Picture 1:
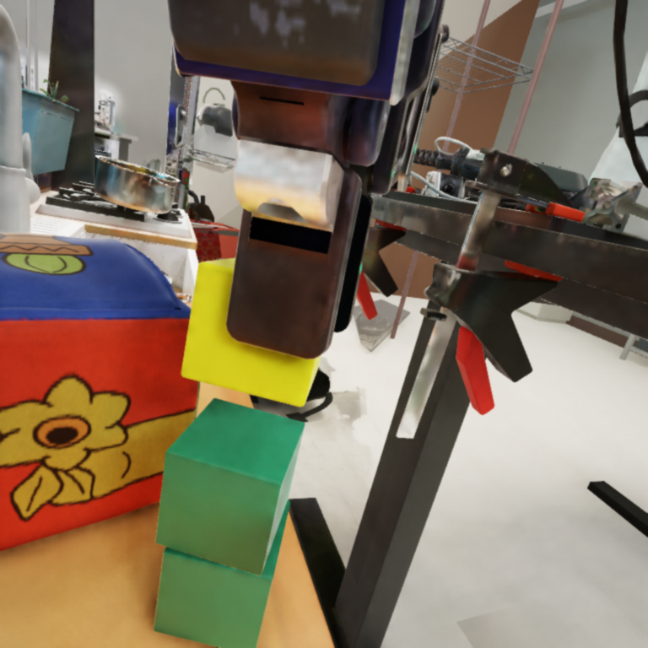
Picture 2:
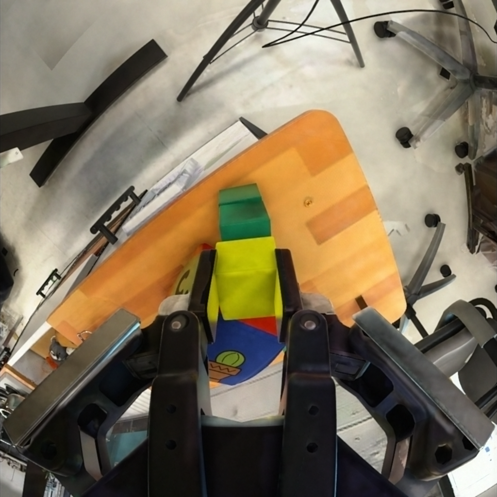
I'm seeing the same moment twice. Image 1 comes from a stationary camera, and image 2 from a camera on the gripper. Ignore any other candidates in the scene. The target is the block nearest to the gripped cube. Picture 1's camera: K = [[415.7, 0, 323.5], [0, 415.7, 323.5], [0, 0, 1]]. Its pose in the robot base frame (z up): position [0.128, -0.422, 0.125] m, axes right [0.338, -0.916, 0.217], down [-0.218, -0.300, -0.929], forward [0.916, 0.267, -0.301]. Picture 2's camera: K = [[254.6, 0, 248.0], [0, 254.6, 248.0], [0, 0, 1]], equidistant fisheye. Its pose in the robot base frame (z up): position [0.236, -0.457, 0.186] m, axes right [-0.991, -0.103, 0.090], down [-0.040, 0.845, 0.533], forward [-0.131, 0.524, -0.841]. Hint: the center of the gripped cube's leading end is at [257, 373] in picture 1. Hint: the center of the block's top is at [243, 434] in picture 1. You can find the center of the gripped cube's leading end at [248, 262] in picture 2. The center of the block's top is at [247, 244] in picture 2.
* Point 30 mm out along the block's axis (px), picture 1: [262, 331]
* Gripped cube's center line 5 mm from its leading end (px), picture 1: [260, 355]

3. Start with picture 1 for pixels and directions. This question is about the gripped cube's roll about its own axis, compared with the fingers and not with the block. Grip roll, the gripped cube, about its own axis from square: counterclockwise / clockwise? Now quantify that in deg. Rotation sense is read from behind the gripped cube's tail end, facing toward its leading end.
Counterclockwise, 6°
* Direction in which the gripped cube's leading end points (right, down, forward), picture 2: [0.00, -0.55, 0.84]
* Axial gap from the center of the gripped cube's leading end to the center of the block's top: 0.0182 m

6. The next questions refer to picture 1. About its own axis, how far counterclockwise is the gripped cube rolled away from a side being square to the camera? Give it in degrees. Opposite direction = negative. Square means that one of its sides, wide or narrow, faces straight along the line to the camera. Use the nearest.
-11
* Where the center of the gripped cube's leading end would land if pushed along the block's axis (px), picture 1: [245, 433]

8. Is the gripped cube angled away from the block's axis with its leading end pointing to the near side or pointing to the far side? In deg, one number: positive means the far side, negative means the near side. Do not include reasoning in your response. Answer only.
-5

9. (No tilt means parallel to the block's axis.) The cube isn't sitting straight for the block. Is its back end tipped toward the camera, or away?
Away
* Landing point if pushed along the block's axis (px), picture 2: [245, 244]
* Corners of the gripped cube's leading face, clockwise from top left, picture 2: [216, 241], [274, 235], [277, 280], [226, 285]
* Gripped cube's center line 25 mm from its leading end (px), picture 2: [248, 294]
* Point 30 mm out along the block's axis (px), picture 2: [252, 276]
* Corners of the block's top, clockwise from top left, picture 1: [214, 395], [306, 421], [281, 484], [164, 449]

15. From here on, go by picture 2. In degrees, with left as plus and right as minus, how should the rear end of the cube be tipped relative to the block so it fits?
-5°
